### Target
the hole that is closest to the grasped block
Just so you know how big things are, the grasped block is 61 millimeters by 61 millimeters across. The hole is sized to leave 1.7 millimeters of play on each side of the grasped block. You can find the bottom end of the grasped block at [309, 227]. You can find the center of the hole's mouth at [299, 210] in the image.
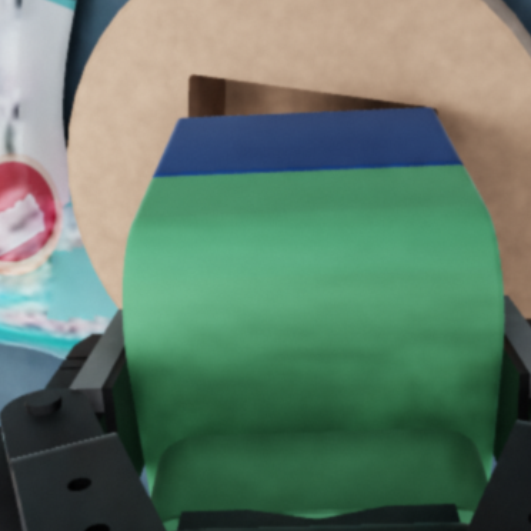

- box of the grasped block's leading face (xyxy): [176, 105, 434, 332]
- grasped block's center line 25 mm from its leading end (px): [311, 274]
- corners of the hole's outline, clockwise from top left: [188, 73], [438, 108], [402, 337], [185, 293]
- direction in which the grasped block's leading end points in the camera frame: [0.00, -0.46, 0.89]
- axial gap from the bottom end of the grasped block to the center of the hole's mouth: 9.8 mm
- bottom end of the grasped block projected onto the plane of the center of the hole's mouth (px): [318, 214]
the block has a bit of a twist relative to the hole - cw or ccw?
ccw
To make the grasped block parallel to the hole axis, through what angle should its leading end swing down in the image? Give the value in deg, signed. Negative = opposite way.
3.0
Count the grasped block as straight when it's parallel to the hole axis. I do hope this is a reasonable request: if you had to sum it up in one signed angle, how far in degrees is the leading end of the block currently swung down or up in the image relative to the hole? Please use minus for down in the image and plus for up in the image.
+3.0°
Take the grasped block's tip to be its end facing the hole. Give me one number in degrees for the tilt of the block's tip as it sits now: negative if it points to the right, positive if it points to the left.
+15.0°
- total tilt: 15.3°
